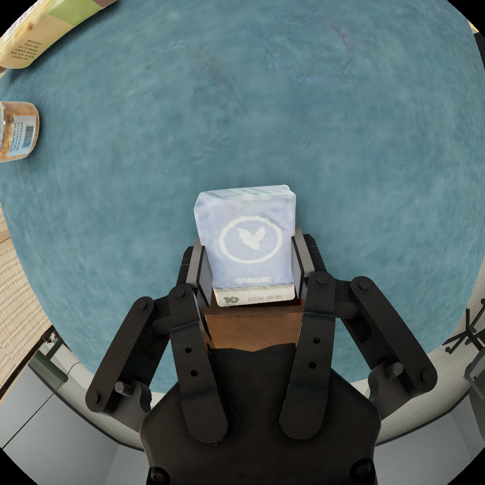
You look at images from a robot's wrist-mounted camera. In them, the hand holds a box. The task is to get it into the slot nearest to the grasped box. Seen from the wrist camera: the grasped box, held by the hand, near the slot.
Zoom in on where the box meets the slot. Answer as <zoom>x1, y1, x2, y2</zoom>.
<zoom>130, 140, 340, 350</zoom>
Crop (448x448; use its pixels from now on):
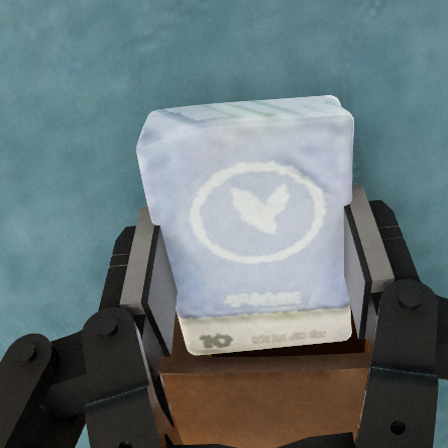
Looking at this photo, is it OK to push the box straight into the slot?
Not yet. Swing the box's back end 3 degrees right and 9 degrees farther from the camera, pivoting on its leading end. Shift the box 7.6 mm right and 3.4 mm farther from the camera. Then guide it straight in.
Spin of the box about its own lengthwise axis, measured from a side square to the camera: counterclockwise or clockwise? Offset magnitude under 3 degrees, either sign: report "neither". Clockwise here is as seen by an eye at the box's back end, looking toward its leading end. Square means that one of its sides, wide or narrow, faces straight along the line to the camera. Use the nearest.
neither
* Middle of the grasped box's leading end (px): [266, 329]
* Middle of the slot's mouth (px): [288, 332]
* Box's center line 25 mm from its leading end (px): [259, 271]
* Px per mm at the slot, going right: 2.9
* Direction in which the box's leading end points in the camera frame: [0.12, 0.85, 0.51]
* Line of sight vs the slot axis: 54 degrees
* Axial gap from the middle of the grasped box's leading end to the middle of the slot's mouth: 3.9 mm
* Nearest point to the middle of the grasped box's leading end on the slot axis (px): [288, 322]
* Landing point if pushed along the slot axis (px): [266, 338]
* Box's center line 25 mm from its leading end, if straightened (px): [263, 263]
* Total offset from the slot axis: 8.3 mm
